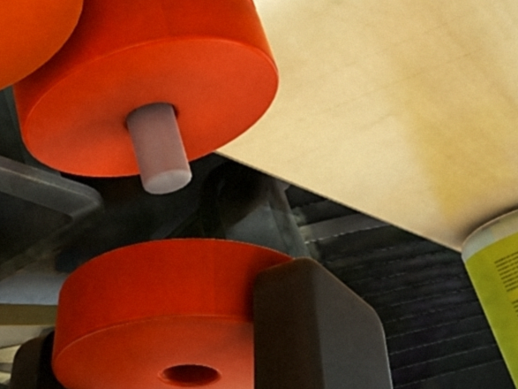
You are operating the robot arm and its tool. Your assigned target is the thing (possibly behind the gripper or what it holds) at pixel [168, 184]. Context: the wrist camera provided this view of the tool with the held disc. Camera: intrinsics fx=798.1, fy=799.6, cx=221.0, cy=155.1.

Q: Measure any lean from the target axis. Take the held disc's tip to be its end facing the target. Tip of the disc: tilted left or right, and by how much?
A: Right by 14°
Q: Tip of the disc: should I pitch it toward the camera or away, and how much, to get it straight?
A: Toward, 11°
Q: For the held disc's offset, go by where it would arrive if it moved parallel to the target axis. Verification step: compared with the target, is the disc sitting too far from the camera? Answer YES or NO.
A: YES
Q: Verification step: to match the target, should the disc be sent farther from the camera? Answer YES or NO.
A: NO
